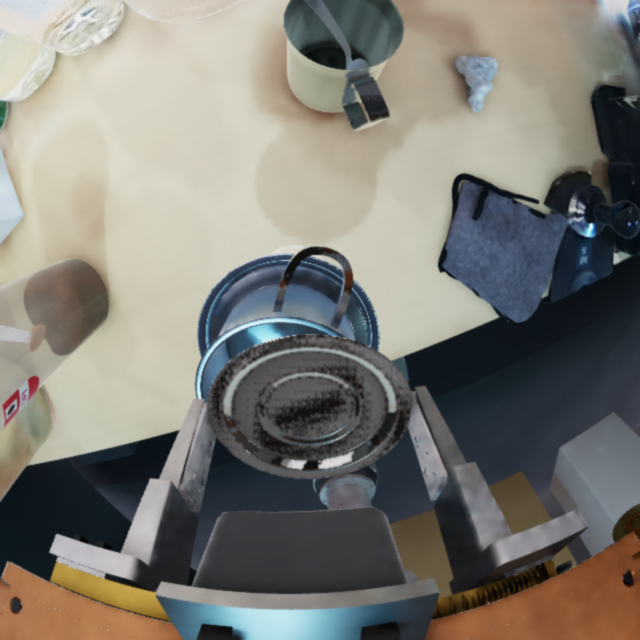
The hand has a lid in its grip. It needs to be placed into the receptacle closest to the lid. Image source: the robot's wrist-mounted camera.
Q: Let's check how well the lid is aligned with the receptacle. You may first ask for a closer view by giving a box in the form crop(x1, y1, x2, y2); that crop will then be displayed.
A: crop(110, 200, 480, 570)
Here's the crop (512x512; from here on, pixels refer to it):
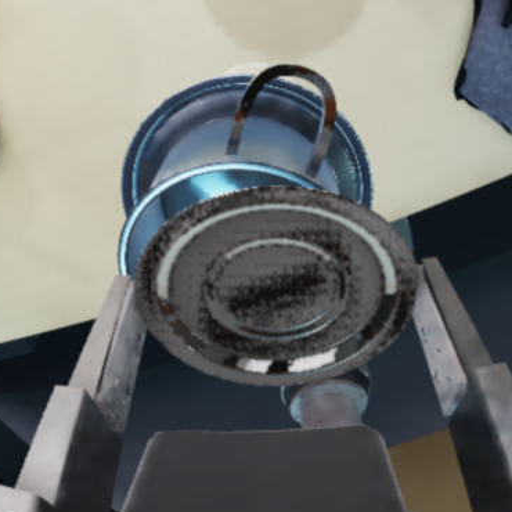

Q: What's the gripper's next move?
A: Tilt the lid's back end 6 deg toward the camera, pivoting on its leading end. Shift the lid 1.02 cm left. Then push it straight in.
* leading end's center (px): (276, 289)
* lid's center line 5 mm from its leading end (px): (276, 302)
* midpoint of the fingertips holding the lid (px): (276, 294)
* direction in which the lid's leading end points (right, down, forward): [-0.04, -0.48, 0.87]
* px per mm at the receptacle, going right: 3.6
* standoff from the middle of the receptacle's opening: 0.58 cm
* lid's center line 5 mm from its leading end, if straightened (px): (277, 300)
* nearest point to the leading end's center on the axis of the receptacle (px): (238, 289)
